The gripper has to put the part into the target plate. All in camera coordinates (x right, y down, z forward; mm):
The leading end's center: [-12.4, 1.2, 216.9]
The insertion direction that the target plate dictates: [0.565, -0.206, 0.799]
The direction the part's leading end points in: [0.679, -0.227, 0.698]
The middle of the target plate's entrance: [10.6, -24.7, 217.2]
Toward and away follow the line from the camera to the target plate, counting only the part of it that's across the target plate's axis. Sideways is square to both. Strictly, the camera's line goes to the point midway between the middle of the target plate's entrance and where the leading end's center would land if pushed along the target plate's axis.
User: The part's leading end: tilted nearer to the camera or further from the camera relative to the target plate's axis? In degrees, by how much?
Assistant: nearer, 9 degrees
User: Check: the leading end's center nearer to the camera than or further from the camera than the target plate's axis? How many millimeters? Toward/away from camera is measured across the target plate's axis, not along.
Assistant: further, 22.6 mm
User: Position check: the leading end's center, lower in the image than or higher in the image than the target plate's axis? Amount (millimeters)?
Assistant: lower, 18.5 mm
